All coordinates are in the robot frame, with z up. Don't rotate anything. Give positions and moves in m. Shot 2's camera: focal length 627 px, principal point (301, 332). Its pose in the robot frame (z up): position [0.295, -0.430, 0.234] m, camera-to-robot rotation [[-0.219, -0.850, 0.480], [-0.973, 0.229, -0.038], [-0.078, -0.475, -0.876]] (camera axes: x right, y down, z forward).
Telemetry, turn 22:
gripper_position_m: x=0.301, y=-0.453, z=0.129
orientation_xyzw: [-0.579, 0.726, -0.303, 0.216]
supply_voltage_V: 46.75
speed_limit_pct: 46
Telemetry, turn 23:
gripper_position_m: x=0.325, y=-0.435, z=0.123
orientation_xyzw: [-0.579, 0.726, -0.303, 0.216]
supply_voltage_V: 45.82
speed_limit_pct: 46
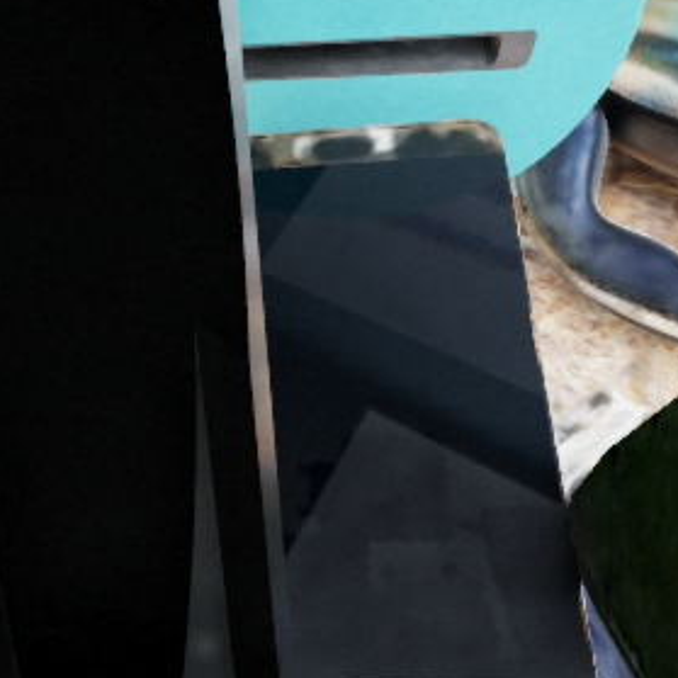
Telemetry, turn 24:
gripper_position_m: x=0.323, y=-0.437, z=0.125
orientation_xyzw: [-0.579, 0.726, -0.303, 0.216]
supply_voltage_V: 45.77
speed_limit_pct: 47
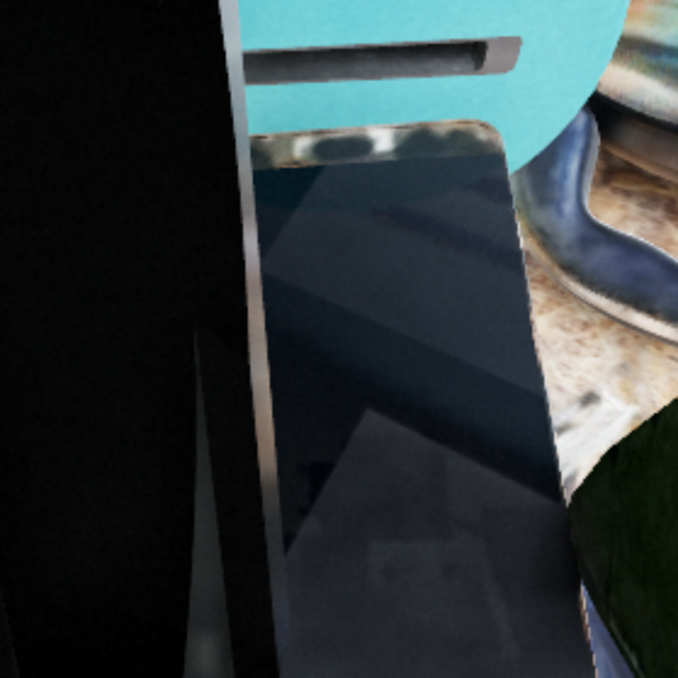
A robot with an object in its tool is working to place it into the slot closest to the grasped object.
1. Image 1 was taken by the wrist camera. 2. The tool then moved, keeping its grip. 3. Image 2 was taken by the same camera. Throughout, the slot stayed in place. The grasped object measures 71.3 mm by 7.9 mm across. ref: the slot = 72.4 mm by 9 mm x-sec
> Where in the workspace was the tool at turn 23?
x=0.325, y=-0.435, z=0.123
